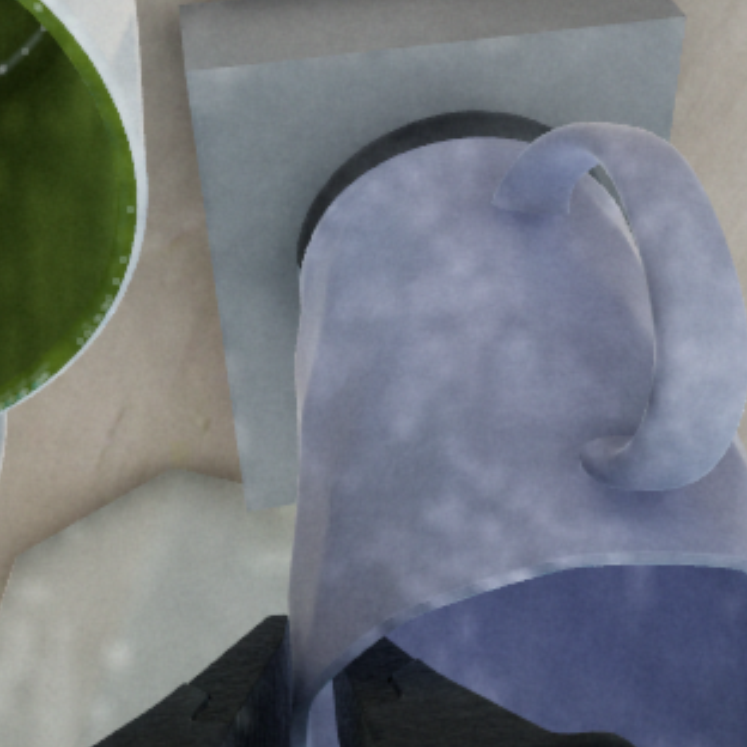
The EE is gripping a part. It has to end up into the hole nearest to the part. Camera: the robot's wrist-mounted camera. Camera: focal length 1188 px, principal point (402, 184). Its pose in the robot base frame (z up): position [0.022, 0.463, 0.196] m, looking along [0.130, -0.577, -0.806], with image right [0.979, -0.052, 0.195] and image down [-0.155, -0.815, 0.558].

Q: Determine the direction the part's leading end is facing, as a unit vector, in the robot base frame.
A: [0.08, 0.09, -0.99]

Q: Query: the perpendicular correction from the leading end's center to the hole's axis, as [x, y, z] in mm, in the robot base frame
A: [1.1, -6.1, 0.0]

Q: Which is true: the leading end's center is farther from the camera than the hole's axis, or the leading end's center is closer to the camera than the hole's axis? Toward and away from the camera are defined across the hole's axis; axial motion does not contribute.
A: Closer

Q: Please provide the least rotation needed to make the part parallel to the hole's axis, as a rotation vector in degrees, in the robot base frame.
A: [-5, 4, 0]

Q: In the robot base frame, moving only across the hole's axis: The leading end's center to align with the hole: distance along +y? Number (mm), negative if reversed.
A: -6.1

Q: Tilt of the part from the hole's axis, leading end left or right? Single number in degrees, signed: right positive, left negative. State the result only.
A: +6

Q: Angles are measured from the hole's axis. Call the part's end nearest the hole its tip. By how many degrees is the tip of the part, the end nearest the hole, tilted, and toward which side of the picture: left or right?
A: 6° to the right

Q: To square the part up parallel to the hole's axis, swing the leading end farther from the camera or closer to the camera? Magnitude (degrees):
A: Farther, 4 degrees

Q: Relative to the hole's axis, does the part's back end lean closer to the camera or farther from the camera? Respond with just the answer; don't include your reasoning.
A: Farther
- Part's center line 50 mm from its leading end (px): (506, 448)
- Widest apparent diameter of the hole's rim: 317 px
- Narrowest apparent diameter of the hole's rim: 244 px
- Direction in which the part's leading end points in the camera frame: [-0.12, -0.64, 0.76]
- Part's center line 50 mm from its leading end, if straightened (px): (527, 429)
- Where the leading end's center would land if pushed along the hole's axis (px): (448, 227)
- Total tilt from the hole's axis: 7 degrees
